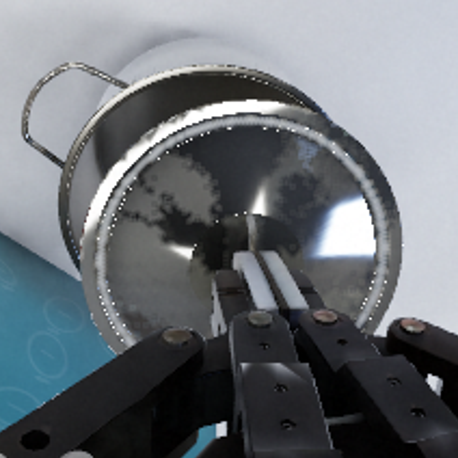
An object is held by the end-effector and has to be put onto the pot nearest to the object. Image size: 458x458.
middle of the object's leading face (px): (245, 263)
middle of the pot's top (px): (210, 215)
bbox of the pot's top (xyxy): [58, 64, 359, 337]
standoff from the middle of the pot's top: 13.1 mm
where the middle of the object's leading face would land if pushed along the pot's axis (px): (241, 242)
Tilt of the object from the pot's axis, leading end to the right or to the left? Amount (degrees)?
left, 3°
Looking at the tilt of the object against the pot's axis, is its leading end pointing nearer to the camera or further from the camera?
further
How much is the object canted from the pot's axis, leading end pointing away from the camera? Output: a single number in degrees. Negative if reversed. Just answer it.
9
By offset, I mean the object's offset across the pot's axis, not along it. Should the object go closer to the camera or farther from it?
Closer
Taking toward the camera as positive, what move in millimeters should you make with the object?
11.2 mm
